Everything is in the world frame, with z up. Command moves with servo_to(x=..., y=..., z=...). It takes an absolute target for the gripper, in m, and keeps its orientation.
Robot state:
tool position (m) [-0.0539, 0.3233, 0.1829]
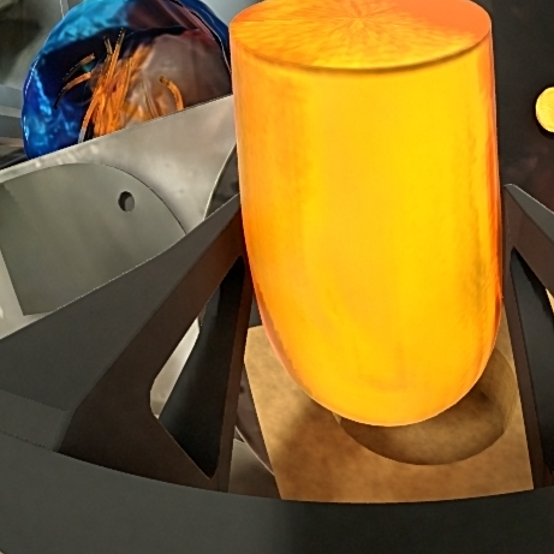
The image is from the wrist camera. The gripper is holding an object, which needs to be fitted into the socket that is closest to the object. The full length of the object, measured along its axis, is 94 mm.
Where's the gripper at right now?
[-0.0539, 0.3233, 0.1829]
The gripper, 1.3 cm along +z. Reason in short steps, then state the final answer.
Now at [-0.0539, 0.3233, 0.1829]
Move by [0.0000, 0.0000, 0.0130]
x: -0.0539 + 0.0000 = -0.0539
y: 0.3233 + 0.0000 = 0.3233
z: 0.1829 + 0.0130 = 0.1959
Answer: servo_to(x=-0.0539, y=0.3233, z=0.1959)
